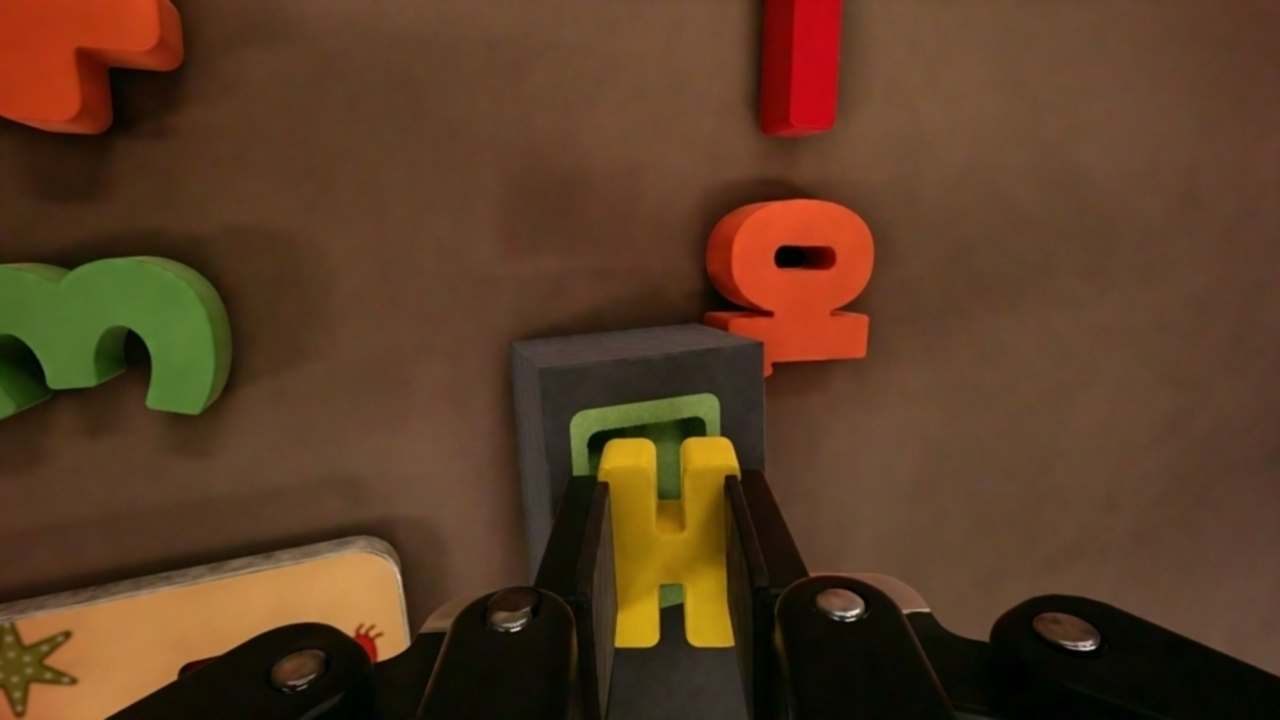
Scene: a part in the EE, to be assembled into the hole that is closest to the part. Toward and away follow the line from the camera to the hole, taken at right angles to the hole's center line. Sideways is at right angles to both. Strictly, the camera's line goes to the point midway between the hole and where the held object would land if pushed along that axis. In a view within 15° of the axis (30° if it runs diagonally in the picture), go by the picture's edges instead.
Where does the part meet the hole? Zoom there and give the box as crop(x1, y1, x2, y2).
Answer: crop(470, 360, 830, 720)
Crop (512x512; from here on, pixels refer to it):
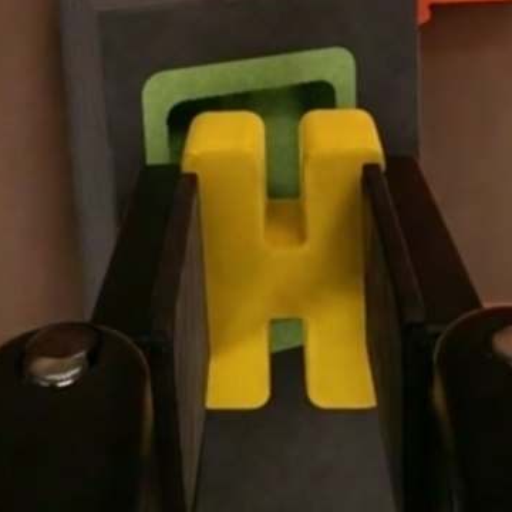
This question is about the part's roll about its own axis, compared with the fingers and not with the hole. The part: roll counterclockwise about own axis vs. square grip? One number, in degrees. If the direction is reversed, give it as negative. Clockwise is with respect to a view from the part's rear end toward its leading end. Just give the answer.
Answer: -2
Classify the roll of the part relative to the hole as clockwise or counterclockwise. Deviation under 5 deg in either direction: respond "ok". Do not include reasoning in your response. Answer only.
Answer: ok
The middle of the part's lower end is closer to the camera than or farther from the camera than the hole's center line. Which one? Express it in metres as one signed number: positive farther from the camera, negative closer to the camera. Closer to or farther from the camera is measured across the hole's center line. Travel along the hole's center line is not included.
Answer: 0.001
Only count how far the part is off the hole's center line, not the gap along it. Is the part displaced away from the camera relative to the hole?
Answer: Yes
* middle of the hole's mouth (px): [258, 211]
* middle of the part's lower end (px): [284, 231]
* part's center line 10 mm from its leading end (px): [285, 271]
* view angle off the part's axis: 26 deg
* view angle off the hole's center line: 31 deg
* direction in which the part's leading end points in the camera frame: [0.03, -0.21, 0.98]
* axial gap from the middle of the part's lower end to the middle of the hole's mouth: 0.006 m
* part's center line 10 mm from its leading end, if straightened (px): [318, 266]
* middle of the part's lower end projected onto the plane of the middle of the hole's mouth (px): [266, 213]
